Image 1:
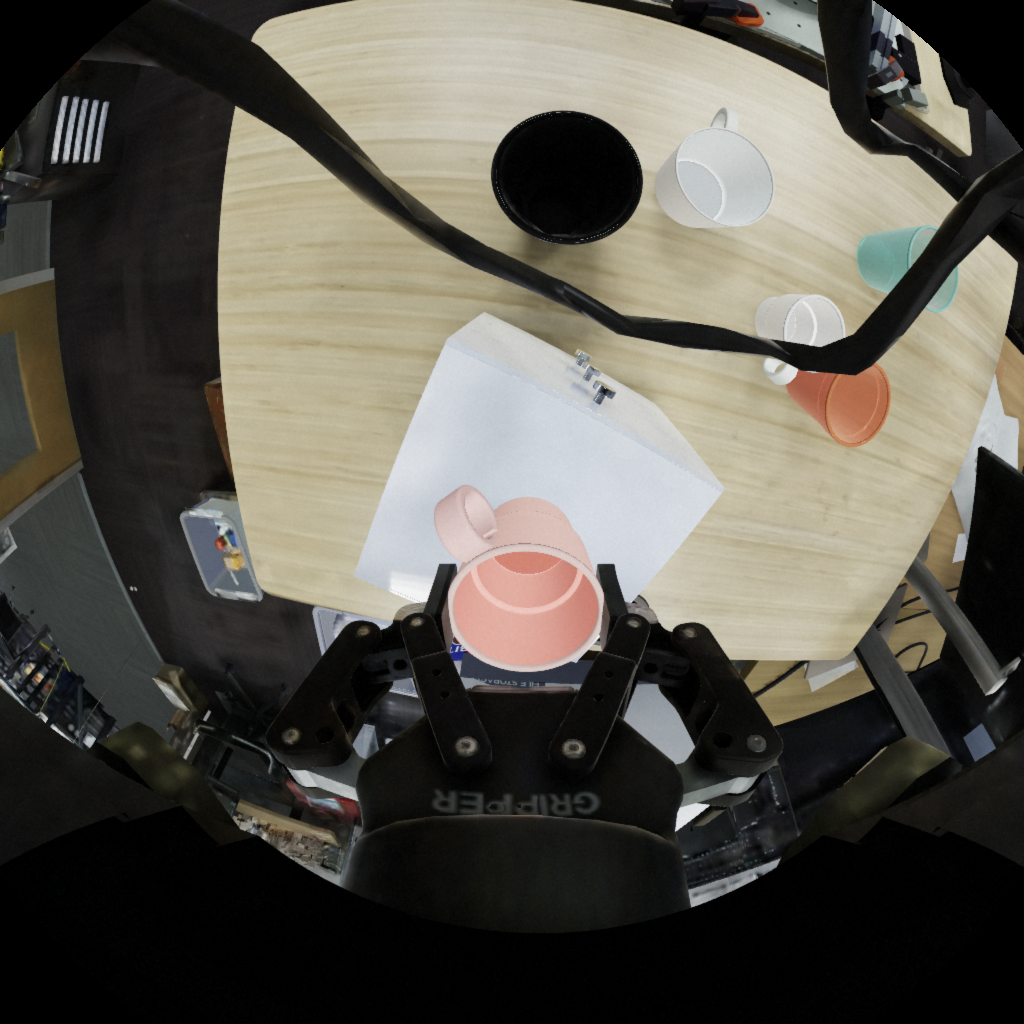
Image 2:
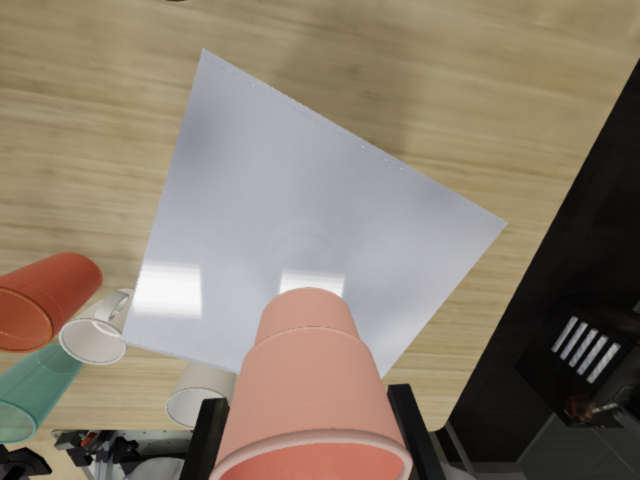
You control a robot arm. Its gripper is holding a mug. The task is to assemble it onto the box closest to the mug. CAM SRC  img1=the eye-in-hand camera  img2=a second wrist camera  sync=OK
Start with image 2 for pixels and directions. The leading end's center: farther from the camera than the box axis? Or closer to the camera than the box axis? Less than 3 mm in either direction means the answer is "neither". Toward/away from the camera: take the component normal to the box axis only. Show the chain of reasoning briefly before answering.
Image 2: leading end at (306, 319), box at (306, 284)
Image 1: leading end at (527, 537), box at (526, 537)
Let g be the gap along the axis, d the offset away from image 2's camera, and s the offset to the right in image 2
s ≈ -1.1 mm
In image 2 it looks 17.9 mm out along the axis: 0.55 g + 0.83 d + 0.01 s = 17.9
In image 1 it looks 0.0 mm out along the axis: 0.56 g - 0.83 d + 0.03 s = 0.0
Solving: g = 16.2 mm, d = 10.9 mm
Answer: Farther
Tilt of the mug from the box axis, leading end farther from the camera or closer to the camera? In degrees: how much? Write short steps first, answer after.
If it were straight, the mug would be seen about 41° from end-on
It's seen about 48° from end-on
Its back end leans 48 - 41 = 7° farther from the camera, so its leading end points closer to the camera
Answer: Closer, 7°
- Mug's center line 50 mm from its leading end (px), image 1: (526, 592)
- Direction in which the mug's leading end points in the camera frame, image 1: [0.05, -0.41, 0.91]
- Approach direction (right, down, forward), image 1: [0.05, -0.51, 0.86]
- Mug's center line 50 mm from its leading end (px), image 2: (311, 426)
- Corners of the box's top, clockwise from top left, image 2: (202, 46), (509, 222), (360, 406), (118, 342)
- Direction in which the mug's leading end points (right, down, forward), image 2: [-0.08, -0.51, 0.86]
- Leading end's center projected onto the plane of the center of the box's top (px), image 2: (305, 300)
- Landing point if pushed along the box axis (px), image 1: (528, 521)
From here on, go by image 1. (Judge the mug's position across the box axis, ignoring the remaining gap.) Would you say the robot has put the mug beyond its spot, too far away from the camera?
No
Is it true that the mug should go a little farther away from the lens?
Yes
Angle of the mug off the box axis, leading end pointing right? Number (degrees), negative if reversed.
0
